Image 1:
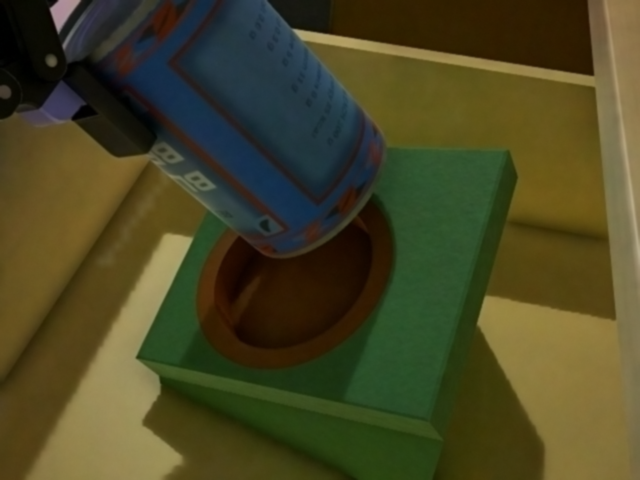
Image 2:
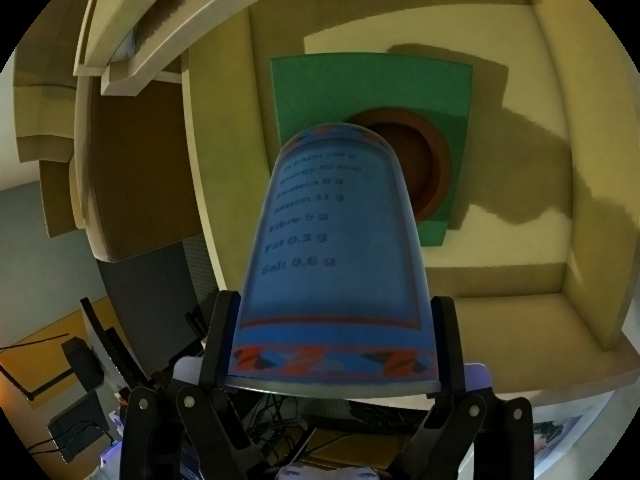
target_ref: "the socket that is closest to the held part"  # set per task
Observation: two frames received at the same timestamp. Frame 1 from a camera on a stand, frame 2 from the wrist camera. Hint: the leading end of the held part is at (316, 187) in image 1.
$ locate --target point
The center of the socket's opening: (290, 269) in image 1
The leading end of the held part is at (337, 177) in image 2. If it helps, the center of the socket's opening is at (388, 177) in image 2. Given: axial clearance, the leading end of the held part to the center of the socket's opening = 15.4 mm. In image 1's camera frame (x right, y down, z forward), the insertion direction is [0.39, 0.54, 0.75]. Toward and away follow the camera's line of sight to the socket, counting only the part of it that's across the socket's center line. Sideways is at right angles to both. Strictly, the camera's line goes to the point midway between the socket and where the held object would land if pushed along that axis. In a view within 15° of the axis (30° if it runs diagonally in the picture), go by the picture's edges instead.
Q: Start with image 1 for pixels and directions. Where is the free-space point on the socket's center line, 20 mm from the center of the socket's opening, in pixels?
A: (270, 245)
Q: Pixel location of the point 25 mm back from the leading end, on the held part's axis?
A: (279, 151)
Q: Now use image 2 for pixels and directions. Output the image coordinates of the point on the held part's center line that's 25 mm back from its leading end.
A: (337, 208)
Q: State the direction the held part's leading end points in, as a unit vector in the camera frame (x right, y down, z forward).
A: [0.05, -0.81, 0.58]
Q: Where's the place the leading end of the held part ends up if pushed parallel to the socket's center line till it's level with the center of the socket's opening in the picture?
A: (337, 168)
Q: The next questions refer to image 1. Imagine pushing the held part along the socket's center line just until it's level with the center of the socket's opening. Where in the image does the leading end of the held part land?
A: (329, 207)
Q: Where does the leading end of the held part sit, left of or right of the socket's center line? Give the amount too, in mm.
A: 30.0 mm right
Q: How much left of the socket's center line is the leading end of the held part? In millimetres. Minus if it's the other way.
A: -30.0
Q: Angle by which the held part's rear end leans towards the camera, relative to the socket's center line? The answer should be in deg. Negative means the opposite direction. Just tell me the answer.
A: -13
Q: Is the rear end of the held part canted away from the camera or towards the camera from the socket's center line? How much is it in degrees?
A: 13 deg away
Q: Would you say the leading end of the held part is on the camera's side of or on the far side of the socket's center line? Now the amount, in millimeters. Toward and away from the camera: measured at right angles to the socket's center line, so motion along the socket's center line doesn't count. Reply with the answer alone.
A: 15.8 mm to the far side
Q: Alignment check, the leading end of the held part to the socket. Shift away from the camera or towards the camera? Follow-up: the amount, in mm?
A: 15.8 mm towards
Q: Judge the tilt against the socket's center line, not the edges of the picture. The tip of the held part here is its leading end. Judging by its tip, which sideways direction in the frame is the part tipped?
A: Right
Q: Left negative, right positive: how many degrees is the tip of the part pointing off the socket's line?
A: 10°
